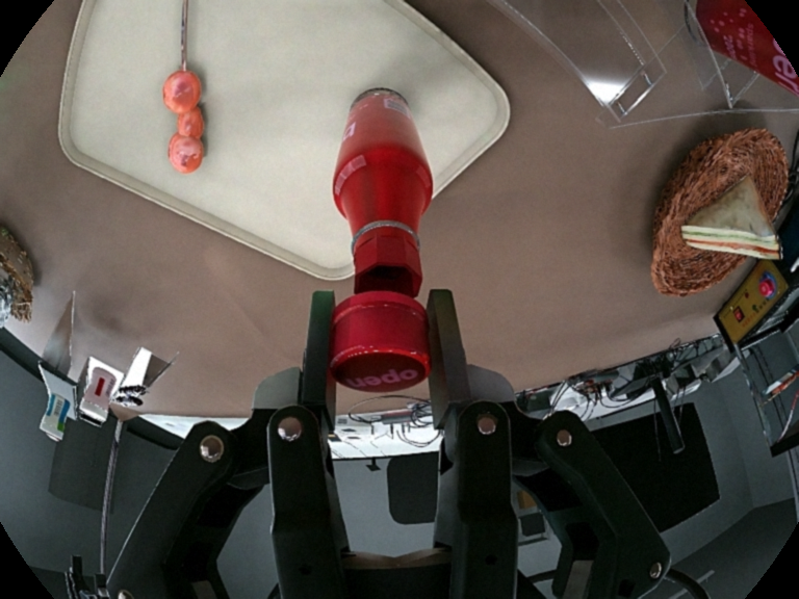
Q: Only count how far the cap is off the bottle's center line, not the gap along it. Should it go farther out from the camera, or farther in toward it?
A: Farther out from the camera, 2.2 mm.
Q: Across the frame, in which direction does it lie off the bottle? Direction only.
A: left
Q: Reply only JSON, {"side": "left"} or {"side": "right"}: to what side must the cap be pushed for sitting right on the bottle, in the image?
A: {"side": "right"}
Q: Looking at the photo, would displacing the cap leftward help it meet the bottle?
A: No
